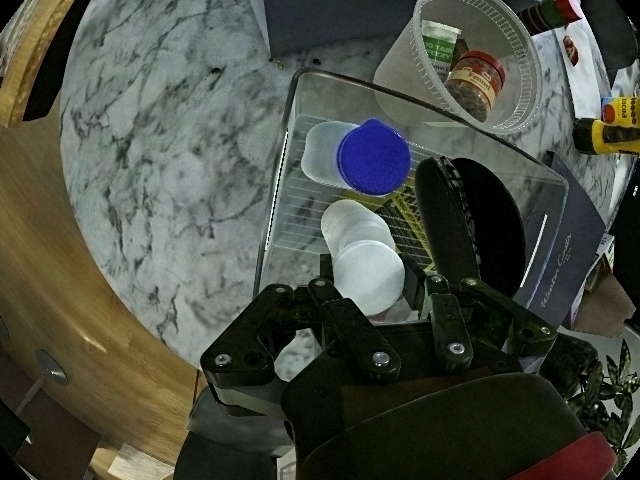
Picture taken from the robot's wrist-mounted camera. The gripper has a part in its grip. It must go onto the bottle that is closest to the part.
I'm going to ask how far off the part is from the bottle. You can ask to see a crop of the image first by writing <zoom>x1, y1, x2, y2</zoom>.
<zoom>290, 180, 450, 340</zoom>
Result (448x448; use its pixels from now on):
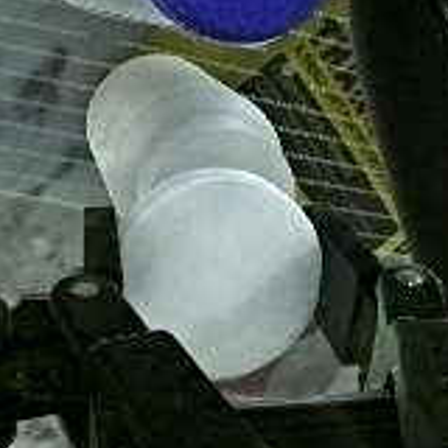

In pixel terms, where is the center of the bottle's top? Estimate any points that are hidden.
[223, 203]

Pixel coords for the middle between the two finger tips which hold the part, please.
[206, 241]

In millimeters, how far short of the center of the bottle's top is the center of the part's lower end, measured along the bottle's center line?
28.5 mm

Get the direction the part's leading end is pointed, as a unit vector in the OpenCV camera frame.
[-0.02, -0.20, 0.98]

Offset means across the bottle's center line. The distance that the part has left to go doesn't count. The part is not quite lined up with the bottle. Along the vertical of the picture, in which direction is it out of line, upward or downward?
Downward

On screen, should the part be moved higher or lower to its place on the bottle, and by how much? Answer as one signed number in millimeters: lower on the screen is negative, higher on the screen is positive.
+4.4 mm

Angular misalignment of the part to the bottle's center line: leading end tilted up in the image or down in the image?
Down

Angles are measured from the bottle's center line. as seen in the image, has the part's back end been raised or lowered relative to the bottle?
it's been raised.

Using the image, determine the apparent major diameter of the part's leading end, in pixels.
204 px

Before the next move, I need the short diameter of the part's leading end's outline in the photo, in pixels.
188 px

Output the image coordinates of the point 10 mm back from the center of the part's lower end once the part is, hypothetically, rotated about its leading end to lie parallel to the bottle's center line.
[223, 286]

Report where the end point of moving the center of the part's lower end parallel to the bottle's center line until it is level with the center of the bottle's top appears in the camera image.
[182, 221]

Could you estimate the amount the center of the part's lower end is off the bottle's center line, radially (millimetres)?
11.9 mm
